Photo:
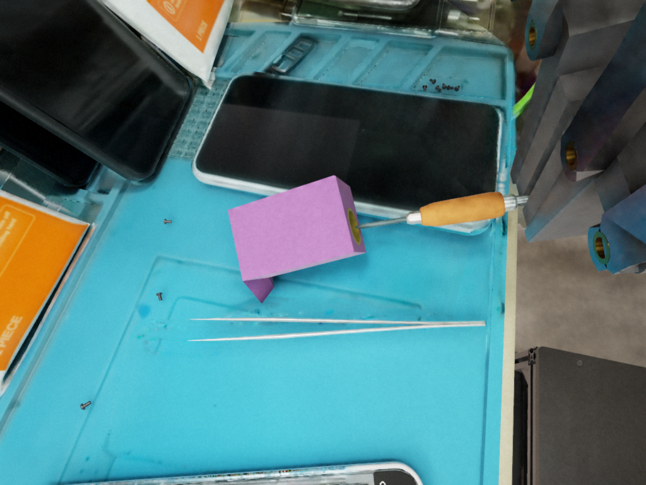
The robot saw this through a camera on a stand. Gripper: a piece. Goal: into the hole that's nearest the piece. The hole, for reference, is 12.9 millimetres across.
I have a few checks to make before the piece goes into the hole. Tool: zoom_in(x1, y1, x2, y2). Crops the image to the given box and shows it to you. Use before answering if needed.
zoom_in(330, 160, 440, 270)
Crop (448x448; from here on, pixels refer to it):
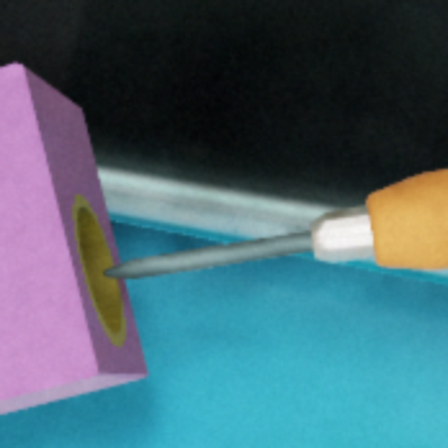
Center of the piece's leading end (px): [103, 274]
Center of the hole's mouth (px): [100, 270]
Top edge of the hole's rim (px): [82, 206]
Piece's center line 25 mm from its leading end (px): [369, 231]
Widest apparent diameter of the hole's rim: 132 px
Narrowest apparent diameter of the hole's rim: 27 px
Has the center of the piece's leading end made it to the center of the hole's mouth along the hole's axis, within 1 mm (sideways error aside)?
Yes
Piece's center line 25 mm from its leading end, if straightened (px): [363, 202]
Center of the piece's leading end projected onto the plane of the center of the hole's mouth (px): [101, 274]
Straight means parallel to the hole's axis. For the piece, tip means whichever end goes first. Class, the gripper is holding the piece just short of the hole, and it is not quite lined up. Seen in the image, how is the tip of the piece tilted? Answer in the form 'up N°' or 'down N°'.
up 6°
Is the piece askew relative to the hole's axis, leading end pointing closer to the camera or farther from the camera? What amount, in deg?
Closer, 3 degrees
